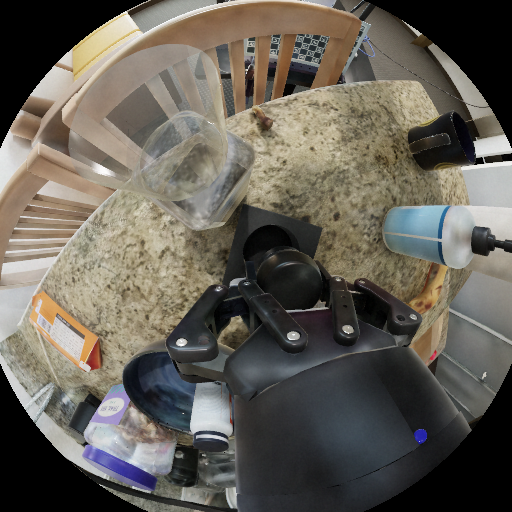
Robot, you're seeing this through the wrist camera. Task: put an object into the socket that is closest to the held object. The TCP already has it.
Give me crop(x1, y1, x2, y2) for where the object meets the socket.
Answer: crop(220, 190, 360, 330)
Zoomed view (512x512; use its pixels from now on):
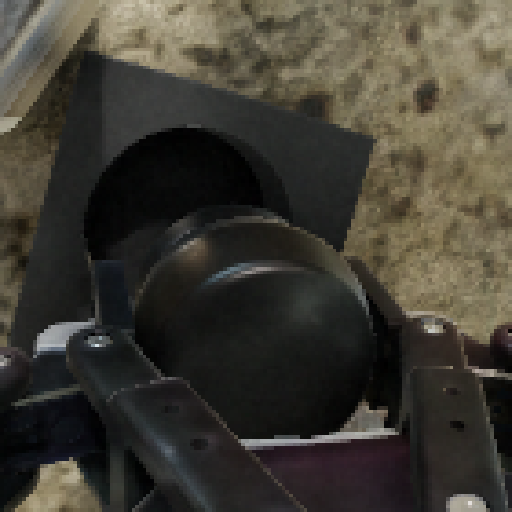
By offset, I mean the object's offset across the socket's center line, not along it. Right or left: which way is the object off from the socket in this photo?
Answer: It's off to the right.
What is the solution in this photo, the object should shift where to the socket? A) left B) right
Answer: A
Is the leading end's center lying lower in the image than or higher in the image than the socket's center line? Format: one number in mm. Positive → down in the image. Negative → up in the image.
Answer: 15
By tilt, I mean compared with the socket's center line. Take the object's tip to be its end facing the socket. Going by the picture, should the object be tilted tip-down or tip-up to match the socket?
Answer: tip-down
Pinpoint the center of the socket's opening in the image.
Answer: [190, 233]
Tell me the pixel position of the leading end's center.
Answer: [227, 294]
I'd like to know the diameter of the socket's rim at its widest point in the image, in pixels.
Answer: 212 px
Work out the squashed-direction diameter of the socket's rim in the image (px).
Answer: 205 px
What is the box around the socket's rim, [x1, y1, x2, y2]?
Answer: [83, 126, 292, 335]
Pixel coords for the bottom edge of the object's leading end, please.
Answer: [223, 376]
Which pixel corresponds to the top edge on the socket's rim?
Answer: [191, 126]
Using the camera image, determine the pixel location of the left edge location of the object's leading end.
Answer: [135, 295]
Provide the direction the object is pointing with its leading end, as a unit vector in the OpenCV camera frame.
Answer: [-0.05, -0.28, 0.96]
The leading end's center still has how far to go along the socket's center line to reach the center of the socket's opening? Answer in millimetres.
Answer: Hard to tell when looking along the axis: probably 0 to 17 mm. A side view would help.
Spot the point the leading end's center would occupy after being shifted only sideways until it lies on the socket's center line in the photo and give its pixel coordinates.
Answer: [192, 235]
